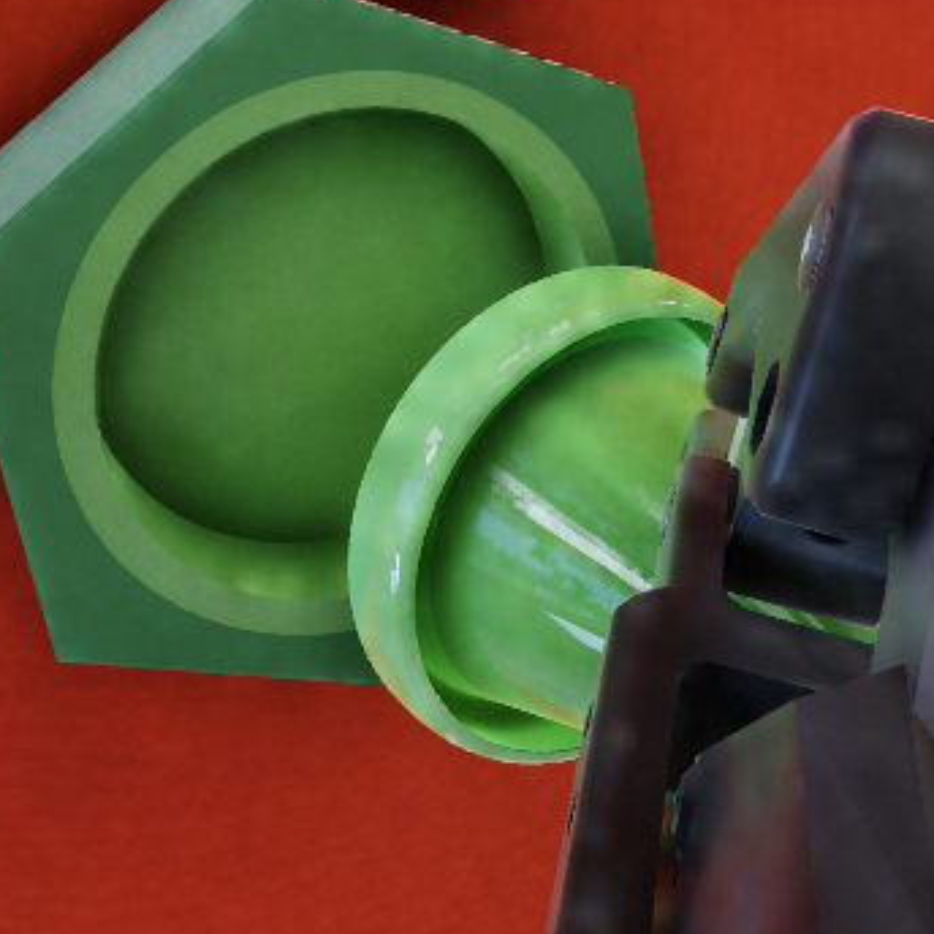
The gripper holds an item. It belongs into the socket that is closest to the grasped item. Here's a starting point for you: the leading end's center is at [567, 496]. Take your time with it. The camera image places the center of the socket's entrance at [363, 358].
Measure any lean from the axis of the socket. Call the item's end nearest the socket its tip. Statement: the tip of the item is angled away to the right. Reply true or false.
false
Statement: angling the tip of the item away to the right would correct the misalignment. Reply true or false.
true
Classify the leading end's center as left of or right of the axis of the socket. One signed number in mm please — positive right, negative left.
26.5
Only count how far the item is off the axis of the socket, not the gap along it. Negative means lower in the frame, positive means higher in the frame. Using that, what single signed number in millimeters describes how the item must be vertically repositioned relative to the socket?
+21.9 mm
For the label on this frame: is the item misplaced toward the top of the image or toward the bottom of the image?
Bottom
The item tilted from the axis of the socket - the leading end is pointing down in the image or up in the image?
up
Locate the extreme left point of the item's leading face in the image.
[341, 569]
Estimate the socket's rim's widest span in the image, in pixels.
527
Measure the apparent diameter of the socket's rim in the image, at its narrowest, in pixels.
461
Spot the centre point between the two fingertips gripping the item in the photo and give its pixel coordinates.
[716, 600]
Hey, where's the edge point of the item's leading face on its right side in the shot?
[753, 437]
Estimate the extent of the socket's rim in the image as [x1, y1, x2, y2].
[95, 107, 592, 599]
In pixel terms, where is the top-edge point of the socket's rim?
[354, 107]
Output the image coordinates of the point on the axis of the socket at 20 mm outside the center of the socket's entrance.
[407, 410]
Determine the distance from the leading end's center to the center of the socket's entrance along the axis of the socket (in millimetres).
10.6
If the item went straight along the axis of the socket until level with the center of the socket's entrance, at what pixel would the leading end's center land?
[539, 467]
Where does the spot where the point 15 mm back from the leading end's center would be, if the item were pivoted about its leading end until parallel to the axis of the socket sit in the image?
[613, 543]
